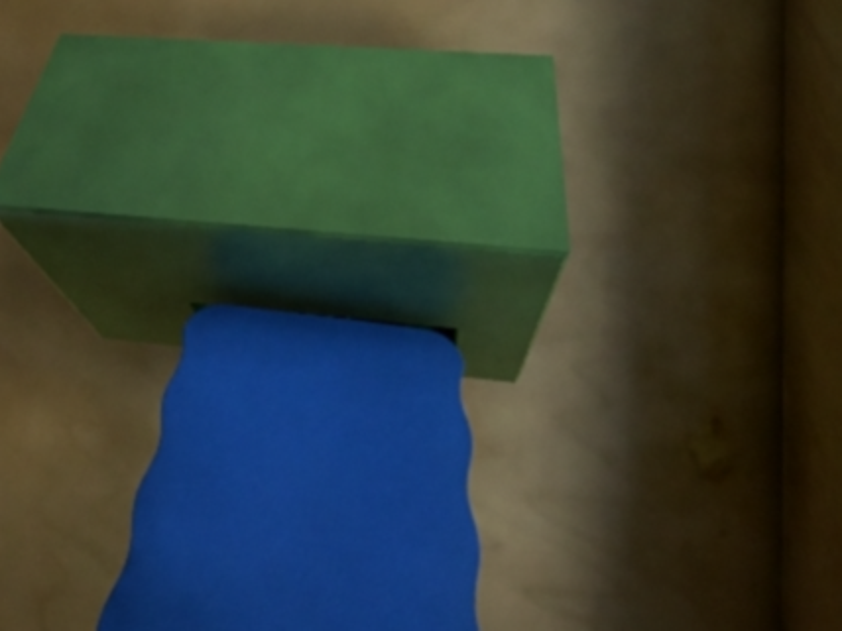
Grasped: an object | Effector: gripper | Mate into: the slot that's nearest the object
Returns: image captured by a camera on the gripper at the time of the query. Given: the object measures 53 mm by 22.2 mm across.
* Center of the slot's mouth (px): (326, 335)
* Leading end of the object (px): (323, 349)
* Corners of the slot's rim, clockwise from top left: (188, 302), (462, 328), (454, 367), (211, 342)
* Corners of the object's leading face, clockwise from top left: (207, 298), (451, 330), (432, 398), (208, 367)
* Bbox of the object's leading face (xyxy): [207, 298, 451, 398]
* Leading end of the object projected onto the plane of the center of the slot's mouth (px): (326, 326)
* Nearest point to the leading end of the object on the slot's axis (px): (323, 358)
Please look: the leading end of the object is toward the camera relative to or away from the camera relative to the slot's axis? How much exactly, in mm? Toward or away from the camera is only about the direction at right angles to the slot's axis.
Toward, 5.6 mm
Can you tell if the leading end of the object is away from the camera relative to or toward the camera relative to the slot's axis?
Toward
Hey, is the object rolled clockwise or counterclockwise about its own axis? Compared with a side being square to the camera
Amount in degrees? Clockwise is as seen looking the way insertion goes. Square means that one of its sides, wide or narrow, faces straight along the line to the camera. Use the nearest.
Clockwise, 1°
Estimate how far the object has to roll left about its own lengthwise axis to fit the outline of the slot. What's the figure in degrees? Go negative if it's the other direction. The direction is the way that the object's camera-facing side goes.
7
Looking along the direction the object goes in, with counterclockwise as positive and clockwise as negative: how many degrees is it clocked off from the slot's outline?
-7°
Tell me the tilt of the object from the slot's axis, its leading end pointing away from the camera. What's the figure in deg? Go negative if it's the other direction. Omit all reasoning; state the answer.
18
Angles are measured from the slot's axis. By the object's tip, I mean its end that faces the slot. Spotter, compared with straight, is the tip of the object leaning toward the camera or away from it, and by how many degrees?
Away from the camera, 18°
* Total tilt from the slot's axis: 18°
